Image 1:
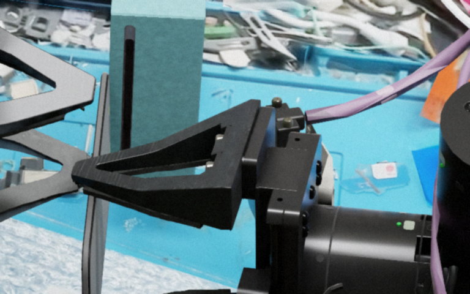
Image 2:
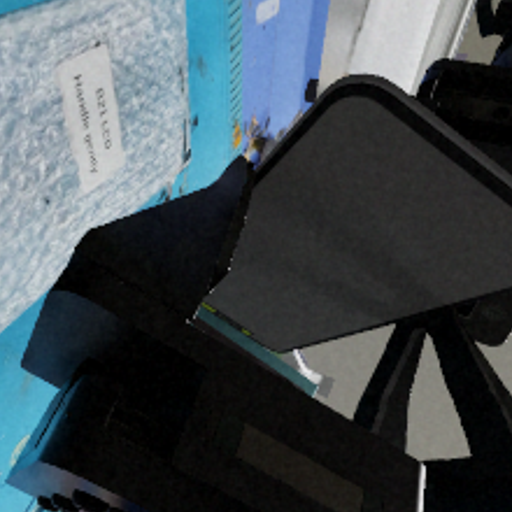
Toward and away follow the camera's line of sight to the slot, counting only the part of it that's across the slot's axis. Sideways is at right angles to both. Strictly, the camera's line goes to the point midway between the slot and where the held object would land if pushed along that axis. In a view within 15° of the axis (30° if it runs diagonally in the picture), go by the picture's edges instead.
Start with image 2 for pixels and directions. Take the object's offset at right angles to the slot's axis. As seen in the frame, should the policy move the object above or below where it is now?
Below
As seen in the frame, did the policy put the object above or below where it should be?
Above
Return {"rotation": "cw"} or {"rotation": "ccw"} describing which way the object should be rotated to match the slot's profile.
{"rotation": "cw"}
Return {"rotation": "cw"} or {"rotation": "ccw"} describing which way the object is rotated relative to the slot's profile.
{"rotation": "ccw"}
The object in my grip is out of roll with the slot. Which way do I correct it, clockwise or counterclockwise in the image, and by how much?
Clockwise, by 2°.
